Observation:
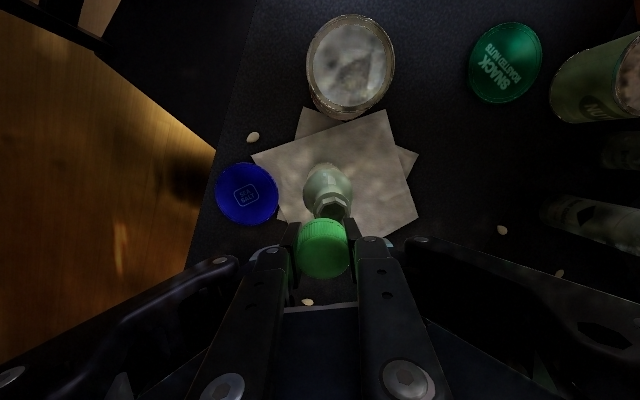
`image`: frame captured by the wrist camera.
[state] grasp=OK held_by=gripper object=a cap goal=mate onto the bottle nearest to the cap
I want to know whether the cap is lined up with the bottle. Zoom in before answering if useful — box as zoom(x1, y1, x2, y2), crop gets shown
zoom(270, 200, 370, 300)
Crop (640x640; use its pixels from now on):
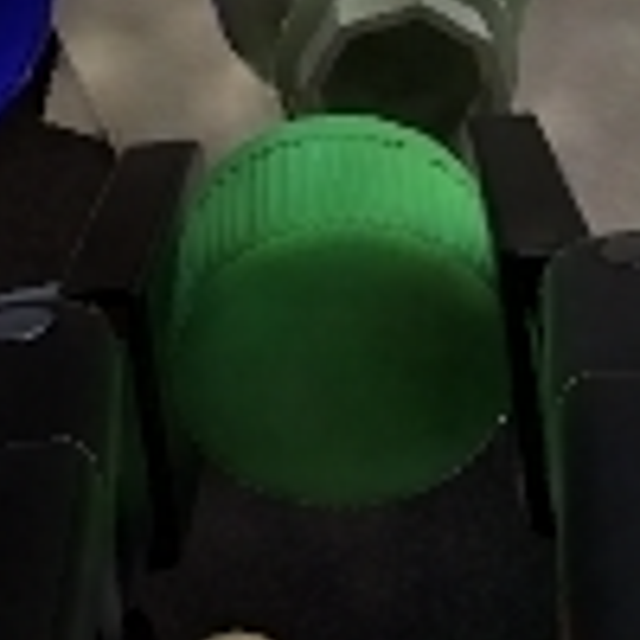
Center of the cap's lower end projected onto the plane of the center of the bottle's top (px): (335, 157)
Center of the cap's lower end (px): (338, 255)
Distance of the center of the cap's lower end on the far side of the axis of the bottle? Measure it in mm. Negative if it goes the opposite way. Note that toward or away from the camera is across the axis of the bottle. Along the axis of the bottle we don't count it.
+4.3
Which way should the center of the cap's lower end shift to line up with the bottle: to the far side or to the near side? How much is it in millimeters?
4.3 mm to the near side
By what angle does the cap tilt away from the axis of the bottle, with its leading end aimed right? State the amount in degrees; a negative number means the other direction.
0
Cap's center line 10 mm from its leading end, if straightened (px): (339, 310)
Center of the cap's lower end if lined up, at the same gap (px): (424, 196)
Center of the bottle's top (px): (406, 107)
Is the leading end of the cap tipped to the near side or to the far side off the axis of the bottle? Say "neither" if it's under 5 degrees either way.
Near side
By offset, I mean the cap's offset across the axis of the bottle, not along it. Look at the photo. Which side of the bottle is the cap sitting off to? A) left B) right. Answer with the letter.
A
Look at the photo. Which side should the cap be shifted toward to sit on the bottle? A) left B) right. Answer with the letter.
B
